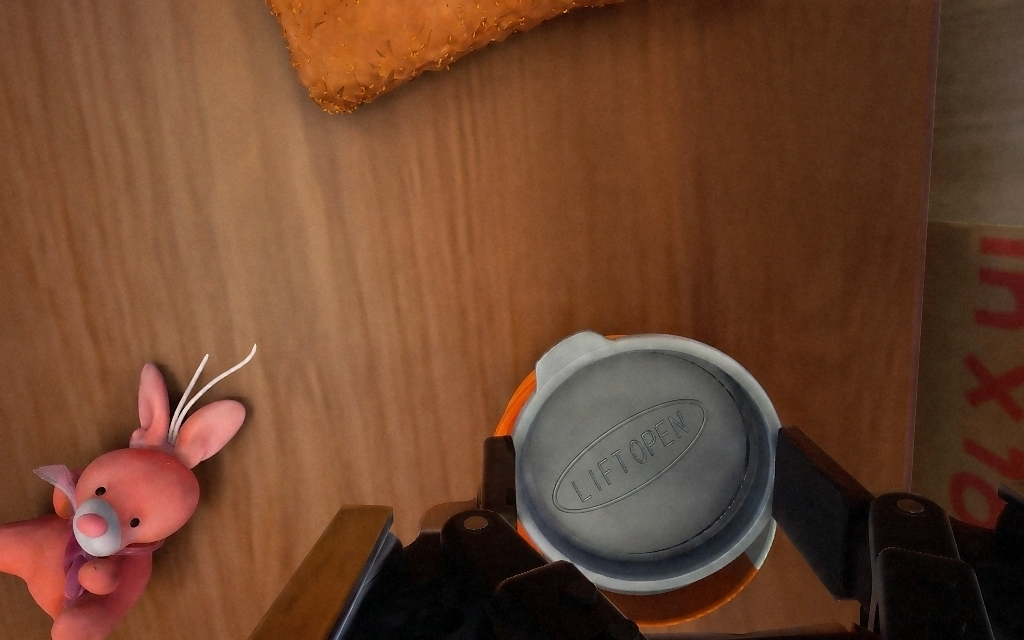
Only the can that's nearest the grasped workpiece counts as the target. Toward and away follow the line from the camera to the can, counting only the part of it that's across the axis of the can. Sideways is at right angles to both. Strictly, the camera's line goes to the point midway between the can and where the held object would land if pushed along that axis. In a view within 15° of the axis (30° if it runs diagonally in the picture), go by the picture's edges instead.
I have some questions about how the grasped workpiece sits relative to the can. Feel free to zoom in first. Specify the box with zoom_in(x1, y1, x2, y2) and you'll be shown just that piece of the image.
zoom_in(310, 10, 940, 640)
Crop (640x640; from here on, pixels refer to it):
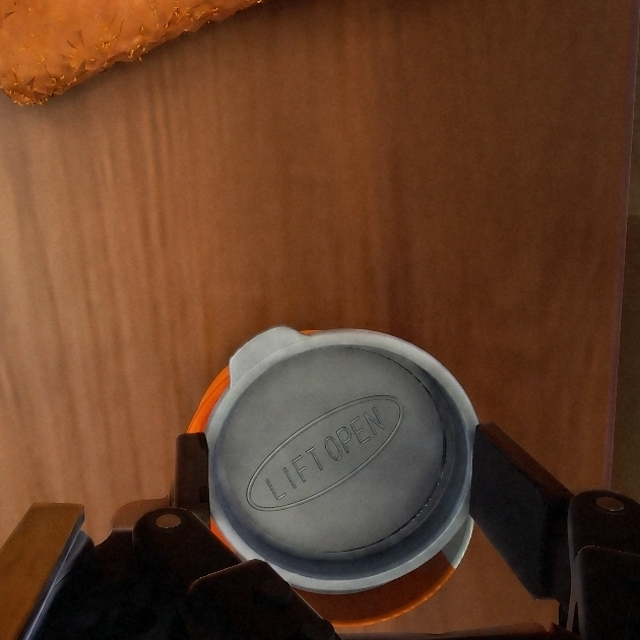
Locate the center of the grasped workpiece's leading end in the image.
[333, 451]
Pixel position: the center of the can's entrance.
[352, 519]
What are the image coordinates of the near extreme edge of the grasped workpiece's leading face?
[282, 345]
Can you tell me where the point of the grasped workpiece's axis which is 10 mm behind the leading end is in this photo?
[342, 469]
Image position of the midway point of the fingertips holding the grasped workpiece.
[332, 450]
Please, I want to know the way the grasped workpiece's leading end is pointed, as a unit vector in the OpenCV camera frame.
[-0.02, -0.23, 0.97]
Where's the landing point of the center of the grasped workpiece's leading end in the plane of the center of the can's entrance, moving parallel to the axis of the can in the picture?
[331, 447]
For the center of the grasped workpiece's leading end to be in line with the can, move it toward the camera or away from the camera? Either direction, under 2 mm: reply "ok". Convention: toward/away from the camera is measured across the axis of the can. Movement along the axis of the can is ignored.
Away
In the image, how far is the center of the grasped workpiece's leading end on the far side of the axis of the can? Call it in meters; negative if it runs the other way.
-0.021
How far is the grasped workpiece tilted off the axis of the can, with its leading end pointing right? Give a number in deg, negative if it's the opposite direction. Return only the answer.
1
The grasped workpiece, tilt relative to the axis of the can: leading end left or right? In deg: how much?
Right, 1°
